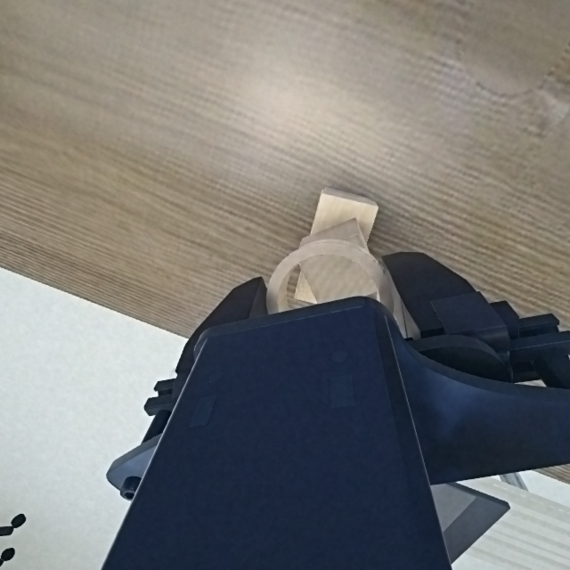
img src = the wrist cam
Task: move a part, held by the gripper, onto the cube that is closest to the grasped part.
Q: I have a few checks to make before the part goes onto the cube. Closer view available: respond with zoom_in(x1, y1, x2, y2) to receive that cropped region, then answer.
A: zoom_in(220, 180, 420, 380)
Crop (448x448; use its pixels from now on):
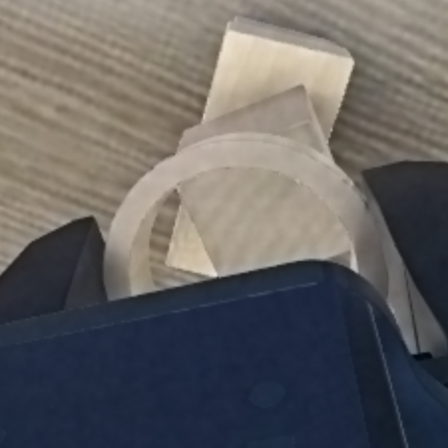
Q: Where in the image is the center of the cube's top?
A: (265, 210)
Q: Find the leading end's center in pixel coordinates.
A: (247, 256)
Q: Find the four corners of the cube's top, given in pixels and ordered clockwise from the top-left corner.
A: (167, 171), (314, 115), (363, 248), (222, 294)
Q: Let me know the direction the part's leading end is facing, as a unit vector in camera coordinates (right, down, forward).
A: [0.20, -0.19, 0.96]
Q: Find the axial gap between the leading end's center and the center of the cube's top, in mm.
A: 26
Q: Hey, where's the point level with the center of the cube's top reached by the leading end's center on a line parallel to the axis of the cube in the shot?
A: (249, 202)
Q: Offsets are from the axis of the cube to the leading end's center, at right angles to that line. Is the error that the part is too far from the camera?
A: No
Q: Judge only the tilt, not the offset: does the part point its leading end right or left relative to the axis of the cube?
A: right
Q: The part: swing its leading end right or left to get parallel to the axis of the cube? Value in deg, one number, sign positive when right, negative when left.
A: -3
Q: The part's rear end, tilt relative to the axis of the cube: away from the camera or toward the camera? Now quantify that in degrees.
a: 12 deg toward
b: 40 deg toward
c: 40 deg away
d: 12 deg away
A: a
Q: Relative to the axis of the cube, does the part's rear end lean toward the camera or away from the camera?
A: toward
